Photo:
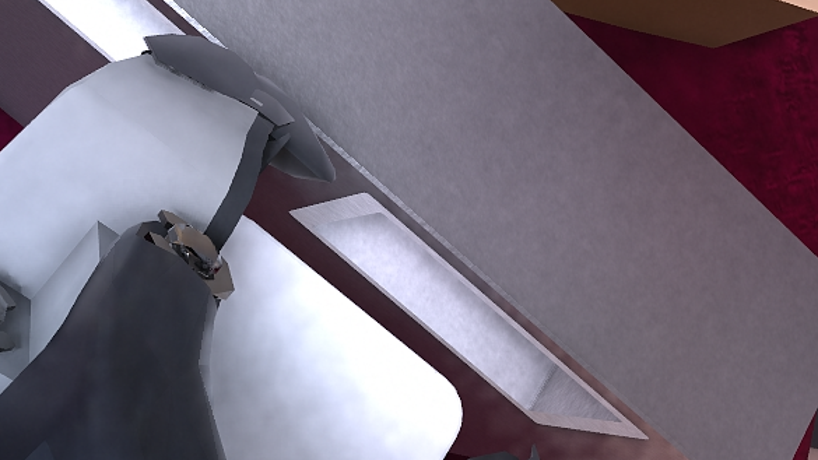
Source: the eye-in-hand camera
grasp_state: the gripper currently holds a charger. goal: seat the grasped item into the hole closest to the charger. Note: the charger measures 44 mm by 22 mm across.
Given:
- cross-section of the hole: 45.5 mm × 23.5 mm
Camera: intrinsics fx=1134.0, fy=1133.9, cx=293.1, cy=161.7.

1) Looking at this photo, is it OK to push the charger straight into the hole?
Not yet. Turn the charger 3° clockwise, as seen from its rear end. Move the charger 1.70 cm to the right and 0.34 cm away from the viewer. Then guide it straight in.

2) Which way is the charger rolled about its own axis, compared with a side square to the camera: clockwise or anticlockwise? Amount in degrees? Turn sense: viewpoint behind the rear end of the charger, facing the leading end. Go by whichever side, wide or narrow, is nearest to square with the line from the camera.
clockwise, 15°

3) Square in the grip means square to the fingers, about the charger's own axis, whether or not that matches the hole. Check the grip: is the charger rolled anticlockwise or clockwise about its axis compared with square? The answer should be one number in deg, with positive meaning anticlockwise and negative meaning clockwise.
3

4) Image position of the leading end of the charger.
[322, 306]

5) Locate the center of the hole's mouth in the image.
[461, 320]

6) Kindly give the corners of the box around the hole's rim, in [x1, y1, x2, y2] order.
[310, 211, 623, 422]

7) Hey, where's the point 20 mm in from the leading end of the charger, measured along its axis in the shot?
[239, 427]

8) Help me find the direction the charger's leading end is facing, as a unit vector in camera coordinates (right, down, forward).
[0.56, -0.75, 0.35]

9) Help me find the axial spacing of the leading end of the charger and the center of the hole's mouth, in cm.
1.05 cm

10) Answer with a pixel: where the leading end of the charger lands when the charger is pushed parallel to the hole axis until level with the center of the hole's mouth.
[364, 246]
